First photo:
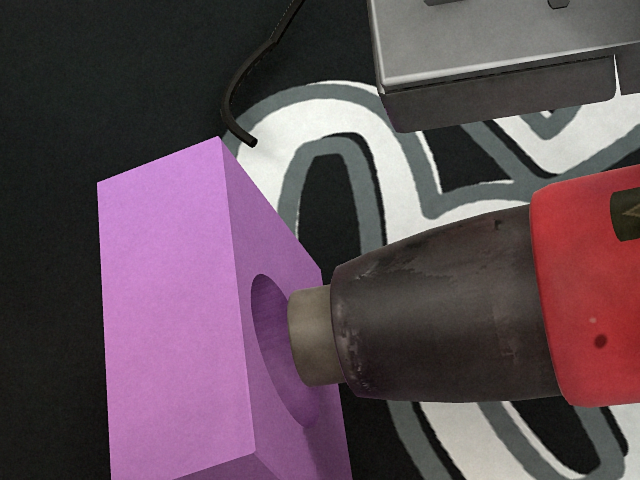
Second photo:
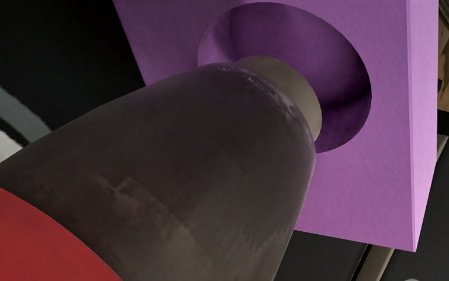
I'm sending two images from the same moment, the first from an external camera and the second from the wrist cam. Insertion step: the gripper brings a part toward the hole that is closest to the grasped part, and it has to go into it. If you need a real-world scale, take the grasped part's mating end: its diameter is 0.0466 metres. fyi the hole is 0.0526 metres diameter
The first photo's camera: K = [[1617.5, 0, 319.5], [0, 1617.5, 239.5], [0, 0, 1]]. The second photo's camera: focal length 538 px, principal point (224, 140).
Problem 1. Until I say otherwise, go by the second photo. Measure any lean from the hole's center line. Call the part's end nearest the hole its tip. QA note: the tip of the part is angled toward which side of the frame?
Right
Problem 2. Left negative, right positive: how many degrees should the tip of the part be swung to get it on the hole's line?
-9.8°
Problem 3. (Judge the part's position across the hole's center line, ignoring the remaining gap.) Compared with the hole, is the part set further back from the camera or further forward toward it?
Further back
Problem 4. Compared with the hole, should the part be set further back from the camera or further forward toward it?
Further forward
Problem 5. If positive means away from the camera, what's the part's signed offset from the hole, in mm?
+3.2 mm
